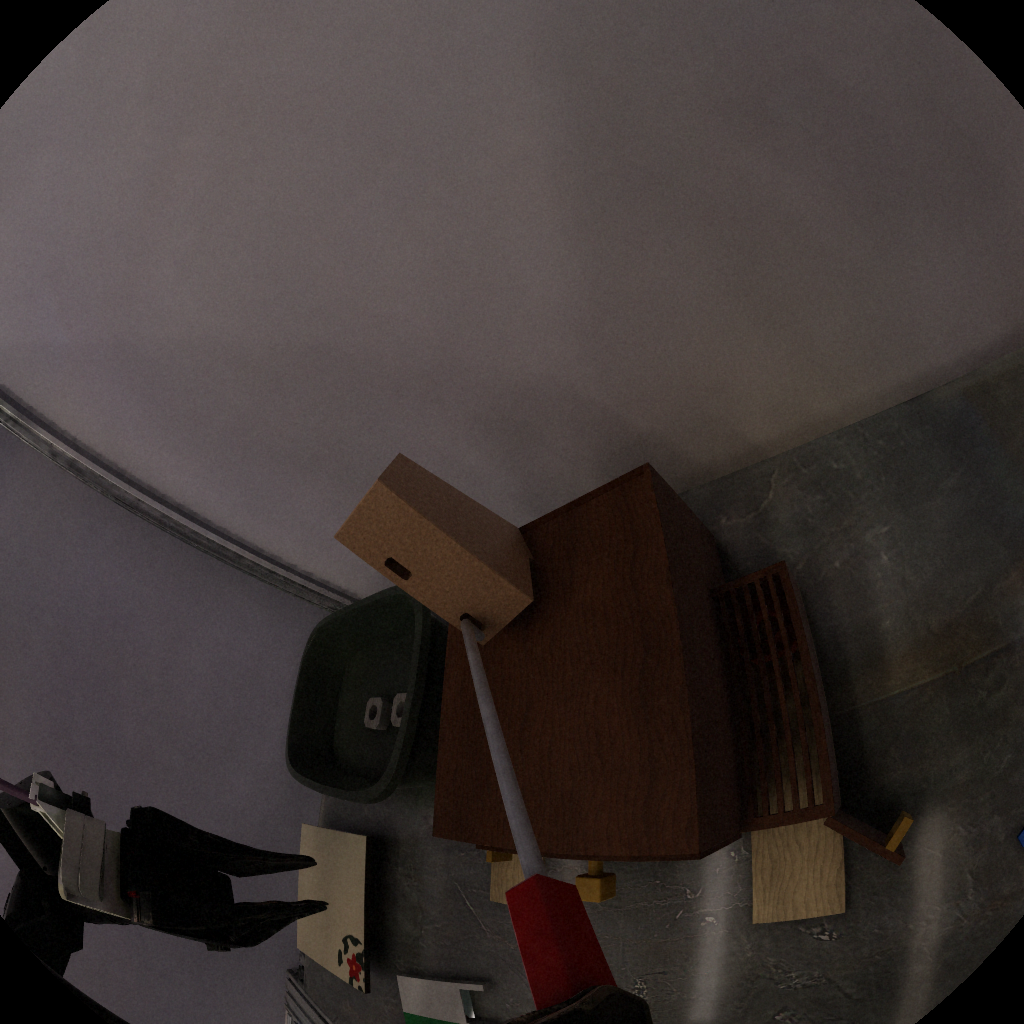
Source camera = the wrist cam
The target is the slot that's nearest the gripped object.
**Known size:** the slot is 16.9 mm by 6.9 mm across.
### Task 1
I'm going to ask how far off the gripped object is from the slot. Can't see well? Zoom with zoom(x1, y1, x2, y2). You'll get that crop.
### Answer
zoom(410, 570, 520, 680)
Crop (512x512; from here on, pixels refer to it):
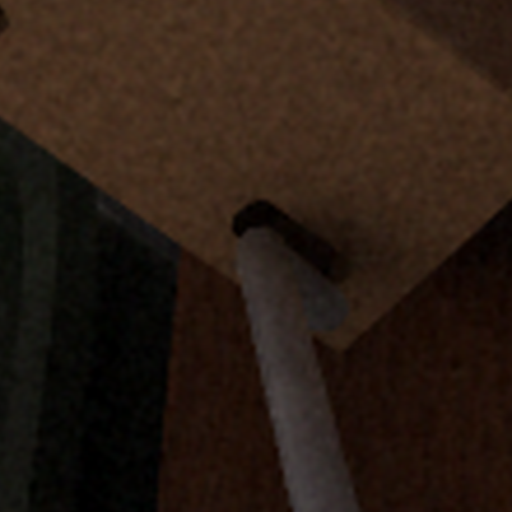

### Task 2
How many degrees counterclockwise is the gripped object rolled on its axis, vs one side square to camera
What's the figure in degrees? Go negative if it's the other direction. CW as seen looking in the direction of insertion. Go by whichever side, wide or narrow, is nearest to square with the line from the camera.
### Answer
33

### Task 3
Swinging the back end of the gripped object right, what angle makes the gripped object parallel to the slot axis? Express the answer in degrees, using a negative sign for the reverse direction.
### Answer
-9

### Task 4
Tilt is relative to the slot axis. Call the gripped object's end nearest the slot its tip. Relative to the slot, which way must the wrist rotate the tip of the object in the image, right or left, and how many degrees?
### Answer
Right, 9 degrees

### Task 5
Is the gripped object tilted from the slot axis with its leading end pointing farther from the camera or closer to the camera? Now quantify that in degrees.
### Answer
farther, 10°

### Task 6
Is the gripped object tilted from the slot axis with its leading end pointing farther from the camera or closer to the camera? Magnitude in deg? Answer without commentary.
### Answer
farther, 10°
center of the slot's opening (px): [292, 246]
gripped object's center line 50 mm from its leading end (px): [348, 488]
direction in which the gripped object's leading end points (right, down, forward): [-0.20, -0.22, 0.96]
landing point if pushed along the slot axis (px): [291, 246]
